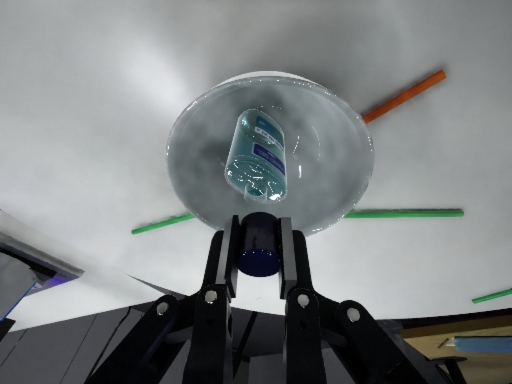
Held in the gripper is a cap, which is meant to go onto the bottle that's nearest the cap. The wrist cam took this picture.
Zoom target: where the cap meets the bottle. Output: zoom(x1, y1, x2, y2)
zoom(200, 180, 360, 340)
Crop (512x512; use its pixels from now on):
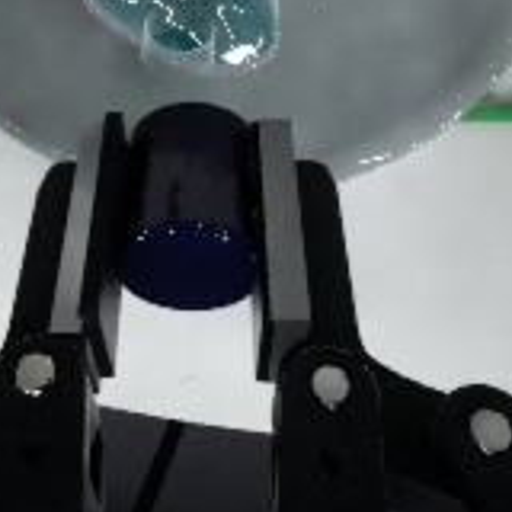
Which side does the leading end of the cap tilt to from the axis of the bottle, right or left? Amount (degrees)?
left, 1 deg
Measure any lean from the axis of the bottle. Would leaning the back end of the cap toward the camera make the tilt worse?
Yes
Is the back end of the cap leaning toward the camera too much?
Yes
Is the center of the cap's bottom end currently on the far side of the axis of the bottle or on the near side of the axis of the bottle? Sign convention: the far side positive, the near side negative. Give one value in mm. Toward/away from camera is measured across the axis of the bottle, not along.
0.2
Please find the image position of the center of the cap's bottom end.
(193, 146)
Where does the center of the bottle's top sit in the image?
(179, 27)
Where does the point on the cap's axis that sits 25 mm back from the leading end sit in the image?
(189, 264)
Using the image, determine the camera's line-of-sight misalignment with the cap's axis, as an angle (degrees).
48 deg
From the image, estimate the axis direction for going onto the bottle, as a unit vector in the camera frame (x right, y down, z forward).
[0.06, -0.69, 0.73]
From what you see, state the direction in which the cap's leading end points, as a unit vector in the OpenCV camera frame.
[0.04, -0.64, 0.77]
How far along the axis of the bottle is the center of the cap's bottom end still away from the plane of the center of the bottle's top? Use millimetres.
32.2 mm
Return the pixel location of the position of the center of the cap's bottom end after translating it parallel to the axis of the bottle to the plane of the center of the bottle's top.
(200, 29)
